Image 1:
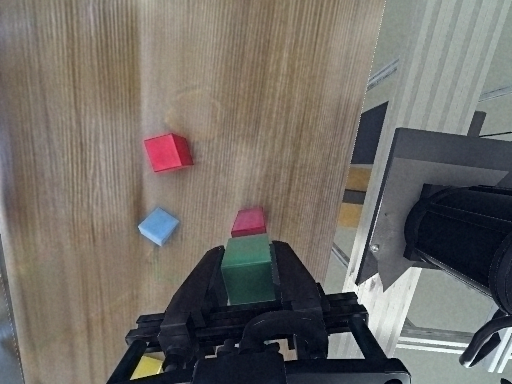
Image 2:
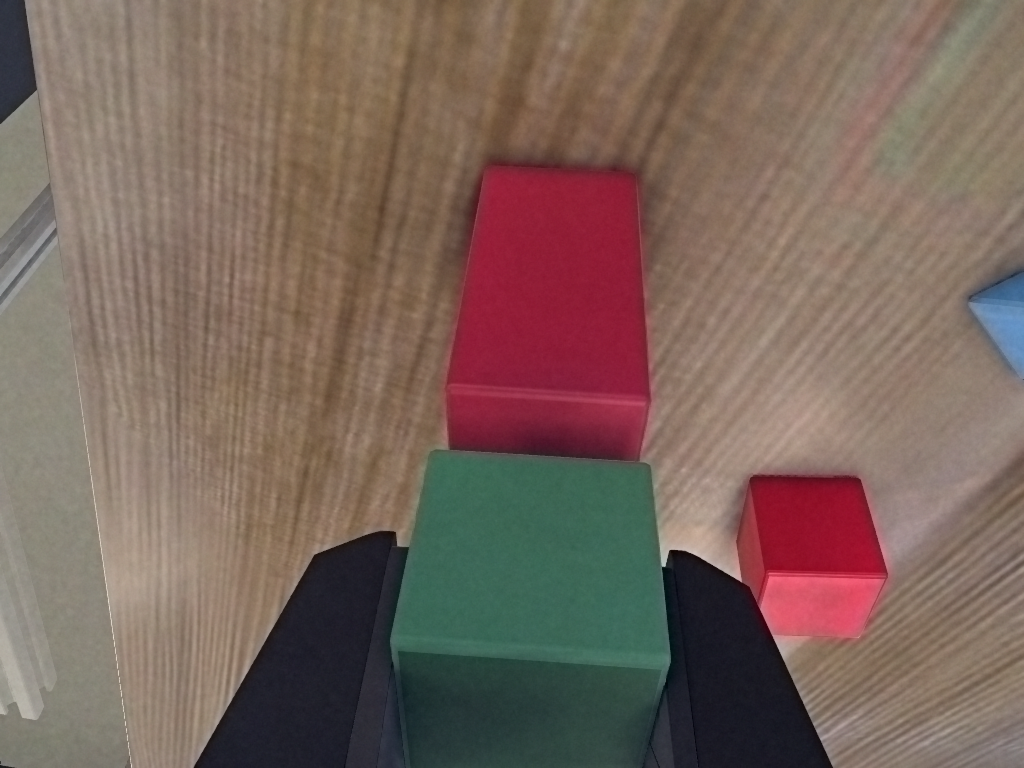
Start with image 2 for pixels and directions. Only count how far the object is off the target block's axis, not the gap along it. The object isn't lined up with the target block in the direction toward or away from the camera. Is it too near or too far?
Too far
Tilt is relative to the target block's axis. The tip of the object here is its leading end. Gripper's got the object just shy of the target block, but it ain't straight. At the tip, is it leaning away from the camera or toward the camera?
Away
